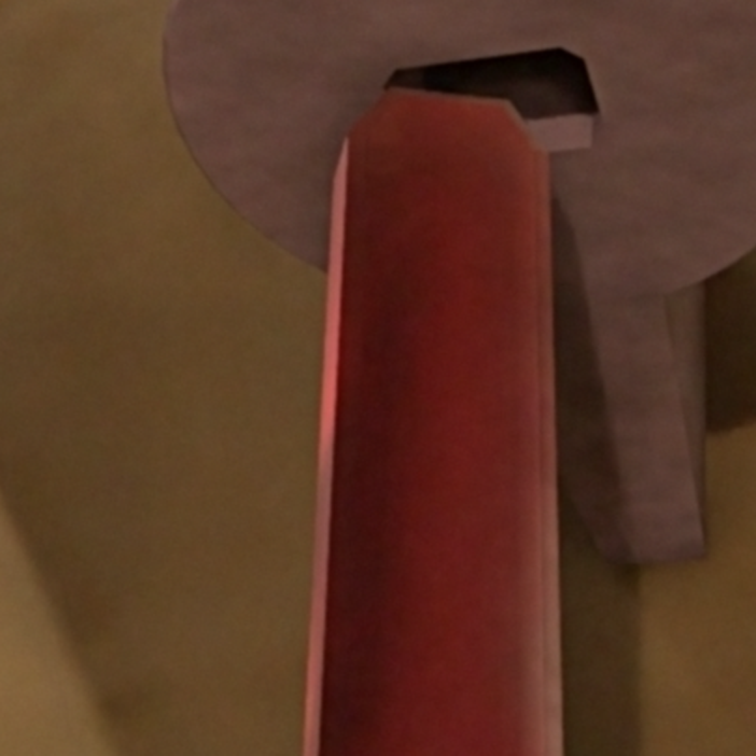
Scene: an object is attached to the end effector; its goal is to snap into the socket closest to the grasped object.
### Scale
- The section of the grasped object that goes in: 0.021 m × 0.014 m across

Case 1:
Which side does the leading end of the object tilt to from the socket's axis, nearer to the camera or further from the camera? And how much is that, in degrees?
nearer, 12.5°
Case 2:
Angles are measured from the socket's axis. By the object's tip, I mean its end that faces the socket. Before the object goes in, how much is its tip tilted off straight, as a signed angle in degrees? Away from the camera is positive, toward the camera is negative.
-12.5°
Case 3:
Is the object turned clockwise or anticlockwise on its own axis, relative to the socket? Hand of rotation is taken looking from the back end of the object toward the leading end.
clockwise
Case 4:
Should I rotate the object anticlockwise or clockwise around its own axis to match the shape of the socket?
anticlockwise
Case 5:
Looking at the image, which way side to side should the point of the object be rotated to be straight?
Right
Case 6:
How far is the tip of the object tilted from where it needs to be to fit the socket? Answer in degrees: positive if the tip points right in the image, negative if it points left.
-5.3°
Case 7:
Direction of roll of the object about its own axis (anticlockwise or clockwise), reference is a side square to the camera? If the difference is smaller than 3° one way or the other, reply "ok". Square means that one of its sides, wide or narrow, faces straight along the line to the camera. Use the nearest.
clockwise
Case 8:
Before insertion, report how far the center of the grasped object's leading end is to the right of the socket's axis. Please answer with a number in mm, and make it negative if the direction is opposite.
-5
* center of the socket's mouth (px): (494, 108)
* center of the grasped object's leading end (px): (441, 118)
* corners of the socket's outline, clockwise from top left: (376, 71), (580, 44), (610, 144), (416, 167)
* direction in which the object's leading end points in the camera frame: [0.03, -0.84, 0.55]
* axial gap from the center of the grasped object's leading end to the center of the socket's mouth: 2 mm
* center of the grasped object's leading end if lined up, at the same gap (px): (493, 123)
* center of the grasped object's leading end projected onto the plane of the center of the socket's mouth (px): (443, 103)
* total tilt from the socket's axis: 13.6°
